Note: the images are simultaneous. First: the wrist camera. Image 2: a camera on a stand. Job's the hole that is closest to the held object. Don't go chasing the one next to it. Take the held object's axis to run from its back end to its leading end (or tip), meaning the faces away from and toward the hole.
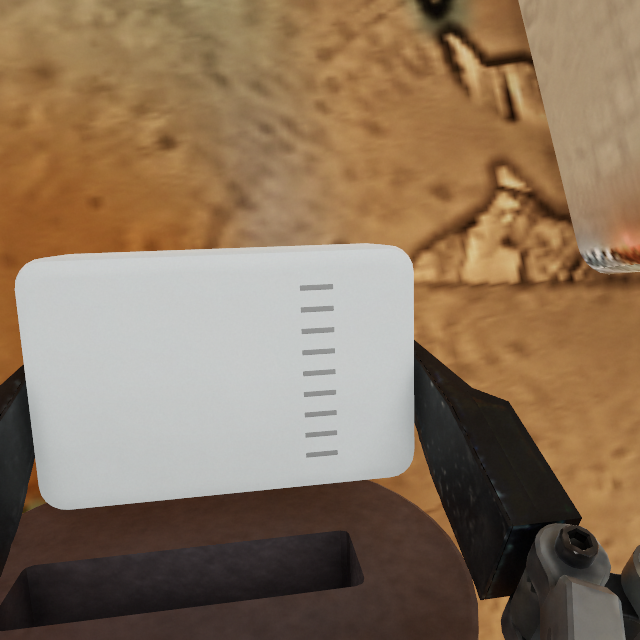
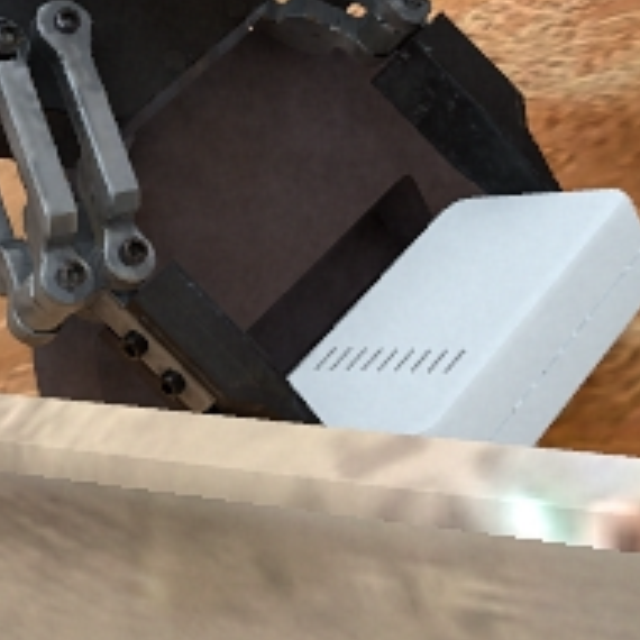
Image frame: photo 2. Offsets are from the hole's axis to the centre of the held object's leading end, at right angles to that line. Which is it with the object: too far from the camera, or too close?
Too close to the camera, 10 mm.
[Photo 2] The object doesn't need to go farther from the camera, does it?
Yes, it does.
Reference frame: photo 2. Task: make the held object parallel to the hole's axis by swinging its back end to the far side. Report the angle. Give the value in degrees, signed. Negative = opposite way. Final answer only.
0
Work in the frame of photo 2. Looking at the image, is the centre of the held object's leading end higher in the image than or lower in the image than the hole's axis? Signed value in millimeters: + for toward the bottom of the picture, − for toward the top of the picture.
8
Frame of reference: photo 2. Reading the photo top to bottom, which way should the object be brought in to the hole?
Toward the top
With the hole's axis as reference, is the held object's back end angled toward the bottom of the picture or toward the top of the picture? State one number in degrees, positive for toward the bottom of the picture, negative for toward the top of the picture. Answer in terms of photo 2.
1
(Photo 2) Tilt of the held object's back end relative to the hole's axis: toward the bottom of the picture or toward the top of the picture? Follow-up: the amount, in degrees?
1 deg down
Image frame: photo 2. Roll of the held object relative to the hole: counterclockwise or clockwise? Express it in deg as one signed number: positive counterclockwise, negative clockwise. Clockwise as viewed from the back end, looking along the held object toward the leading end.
1
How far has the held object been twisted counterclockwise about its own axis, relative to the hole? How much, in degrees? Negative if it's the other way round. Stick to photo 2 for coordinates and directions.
1
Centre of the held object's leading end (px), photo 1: (236, 475)
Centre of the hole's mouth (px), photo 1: (188, 575)
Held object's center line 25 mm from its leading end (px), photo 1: (230, 370)
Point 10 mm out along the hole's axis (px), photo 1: (184, 536)
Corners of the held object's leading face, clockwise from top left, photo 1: (77, 471), (382, 443), (408, 479), (49, 515)
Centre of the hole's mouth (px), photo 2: (332, 309)
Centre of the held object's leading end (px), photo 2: (373, 344)
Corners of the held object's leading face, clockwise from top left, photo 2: (447, 202), (487, 278), (291, 501), (243, 420)
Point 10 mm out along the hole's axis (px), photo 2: (362, 309)
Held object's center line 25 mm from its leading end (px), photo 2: (458, 345)
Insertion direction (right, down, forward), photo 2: [-0.71, 0.09, 0.70]
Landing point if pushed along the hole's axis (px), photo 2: (298, 345)
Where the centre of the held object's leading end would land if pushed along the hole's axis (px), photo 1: (243, 568)
